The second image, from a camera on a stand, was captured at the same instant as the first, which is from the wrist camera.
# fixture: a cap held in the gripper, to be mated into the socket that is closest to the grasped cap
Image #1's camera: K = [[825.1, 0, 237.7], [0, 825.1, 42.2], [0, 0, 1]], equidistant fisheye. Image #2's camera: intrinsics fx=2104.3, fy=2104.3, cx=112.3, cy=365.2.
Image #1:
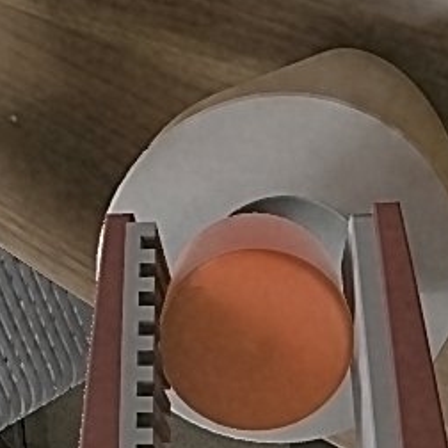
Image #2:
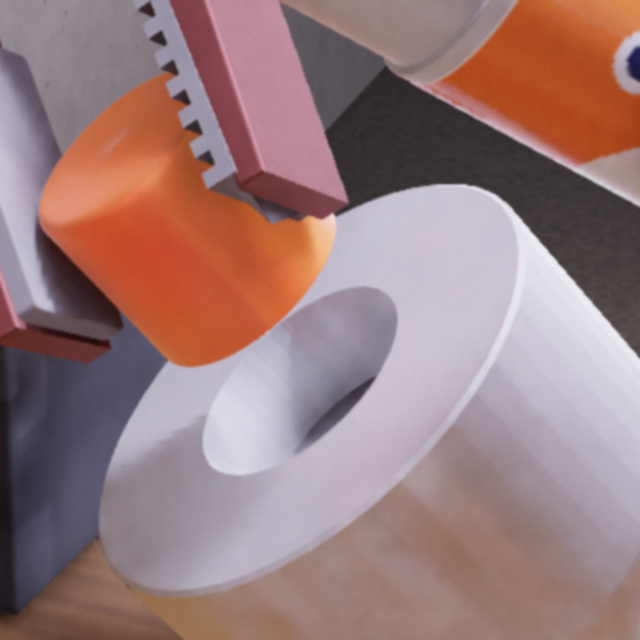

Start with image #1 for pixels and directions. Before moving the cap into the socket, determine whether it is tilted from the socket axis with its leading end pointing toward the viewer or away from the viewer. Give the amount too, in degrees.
away, 1 degree
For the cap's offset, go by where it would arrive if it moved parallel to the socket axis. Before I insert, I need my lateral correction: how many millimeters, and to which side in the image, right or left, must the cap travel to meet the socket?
5.4 mm, right
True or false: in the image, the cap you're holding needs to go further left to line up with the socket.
False
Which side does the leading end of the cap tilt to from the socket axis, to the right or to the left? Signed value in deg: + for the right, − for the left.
1
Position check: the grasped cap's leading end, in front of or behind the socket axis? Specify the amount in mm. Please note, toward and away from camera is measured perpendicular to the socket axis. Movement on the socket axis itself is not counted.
in front, 3.4 mm
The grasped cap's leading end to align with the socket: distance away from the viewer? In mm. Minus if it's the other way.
3.4
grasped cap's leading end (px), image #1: (254, 294)
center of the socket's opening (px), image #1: (284, 279)
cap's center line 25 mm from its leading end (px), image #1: (256, 347)
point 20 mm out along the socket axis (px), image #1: (291, 315)
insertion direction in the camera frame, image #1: [0.00, -0.01, 1.00]
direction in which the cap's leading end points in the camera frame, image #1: [0.01, 0.01, 1.00]
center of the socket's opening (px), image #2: (297, 378)
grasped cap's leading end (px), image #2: (247, 282)
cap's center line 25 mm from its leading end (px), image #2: (116, 144)
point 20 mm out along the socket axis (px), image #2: (199, 276)
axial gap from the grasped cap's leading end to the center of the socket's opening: 17.1 mm
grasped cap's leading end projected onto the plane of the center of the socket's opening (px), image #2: (332, 372)
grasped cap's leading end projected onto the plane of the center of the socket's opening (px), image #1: (252, 265)
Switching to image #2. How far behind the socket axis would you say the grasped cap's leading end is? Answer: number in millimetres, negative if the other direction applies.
-5.2
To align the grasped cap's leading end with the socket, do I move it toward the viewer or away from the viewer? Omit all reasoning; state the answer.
away
